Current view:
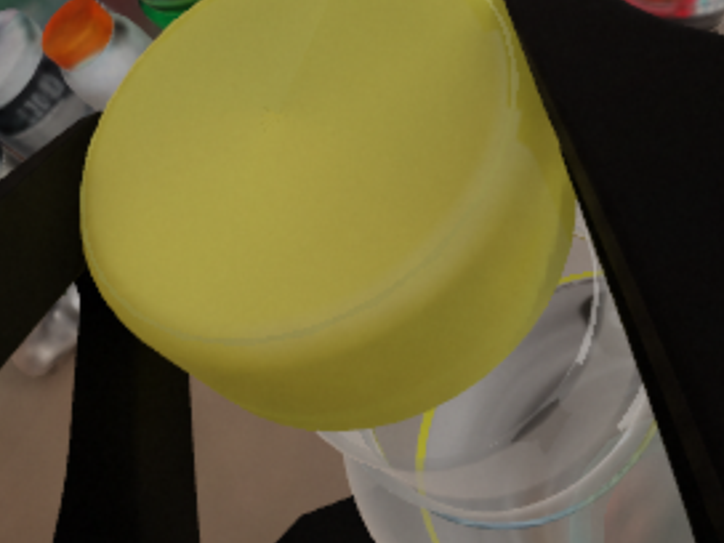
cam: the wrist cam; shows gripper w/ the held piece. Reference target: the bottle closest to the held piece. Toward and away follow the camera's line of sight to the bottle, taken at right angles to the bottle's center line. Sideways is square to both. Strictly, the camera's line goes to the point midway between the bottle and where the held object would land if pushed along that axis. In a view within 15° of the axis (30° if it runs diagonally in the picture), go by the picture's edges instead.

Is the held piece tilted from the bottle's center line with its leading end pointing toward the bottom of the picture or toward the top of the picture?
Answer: Down
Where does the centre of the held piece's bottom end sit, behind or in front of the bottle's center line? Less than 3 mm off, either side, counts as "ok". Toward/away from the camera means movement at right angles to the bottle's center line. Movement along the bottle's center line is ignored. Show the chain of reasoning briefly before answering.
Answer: Leading end at (361, 224), bottle at (431, 297)
Gap along the axis ≈ 12.2 mm
Pushed straight on, it lands at (411, 270)
Its miss has a component of 33.3 px away from the viewer
Scale that way ≈ 8.09 px/mm
Offset = 33.3 / 8.09 = 4.1 mm
Answer: Behind
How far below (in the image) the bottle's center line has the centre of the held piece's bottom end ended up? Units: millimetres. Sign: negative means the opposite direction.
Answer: -0.8
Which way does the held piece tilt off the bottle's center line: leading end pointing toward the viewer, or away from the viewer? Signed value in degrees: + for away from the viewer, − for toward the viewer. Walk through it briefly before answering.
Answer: Leading end at (361, 224)
10 mm back along its center line: (319, 169)
If it were straight, that would be at (311, 177)
The difference has a component of 0.4 px toward the viewer
At about 8.66 px/mm, that's 0.4 / 8.66 = 0.0 mm
Its tail end leans asin(0.0 / 10) = 0° that way
Answer: 0
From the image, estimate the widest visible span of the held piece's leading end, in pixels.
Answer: 433
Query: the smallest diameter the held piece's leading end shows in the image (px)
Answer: 348
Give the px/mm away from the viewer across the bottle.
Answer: 8.3
